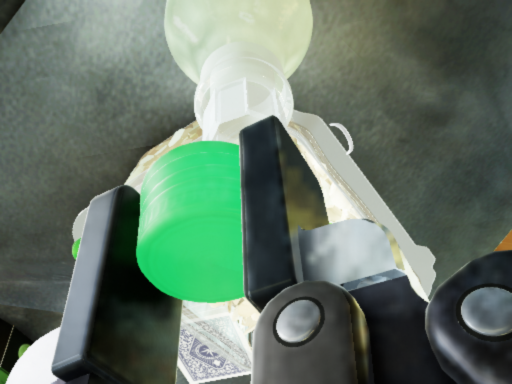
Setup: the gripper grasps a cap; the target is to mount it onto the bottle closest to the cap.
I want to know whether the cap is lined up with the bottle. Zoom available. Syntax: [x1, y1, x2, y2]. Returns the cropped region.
[30, 0, 340, 310]
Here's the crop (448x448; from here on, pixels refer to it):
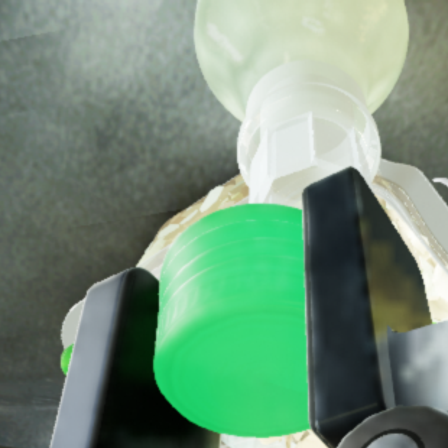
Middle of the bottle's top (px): [313, 212]
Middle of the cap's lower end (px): [260, 273]
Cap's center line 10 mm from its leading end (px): [262, 328]
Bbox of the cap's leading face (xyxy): [163, 195, 355, 339]
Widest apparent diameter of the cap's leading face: 192 px
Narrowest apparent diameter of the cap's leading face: 143 px
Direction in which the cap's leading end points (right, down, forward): [-0.08, -0.67, 0.74]
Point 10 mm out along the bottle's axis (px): [315, 251]
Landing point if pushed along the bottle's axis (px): [262, 177]
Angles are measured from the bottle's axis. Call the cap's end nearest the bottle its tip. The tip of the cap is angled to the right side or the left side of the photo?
It is angled to the left side.
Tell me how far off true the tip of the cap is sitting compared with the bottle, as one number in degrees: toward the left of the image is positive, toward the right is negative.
2°
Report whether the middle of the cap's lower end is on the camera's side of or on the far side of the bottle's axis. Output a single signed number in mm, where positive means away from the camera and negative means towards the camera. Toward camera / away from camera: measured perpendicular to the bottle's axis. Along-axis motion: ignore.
-6.6
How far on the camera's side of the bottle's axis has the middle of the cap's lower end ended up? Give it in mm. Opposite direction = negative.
6.6
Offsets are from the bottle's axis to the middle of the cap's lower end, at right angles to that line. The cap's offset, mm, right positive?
-7.7 mm
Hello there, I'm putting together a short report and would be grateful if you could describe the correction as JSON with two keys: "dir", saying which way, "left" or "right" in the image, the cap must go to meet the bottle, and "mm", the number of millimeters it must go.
{"dir": "right", "mm": 7.7}
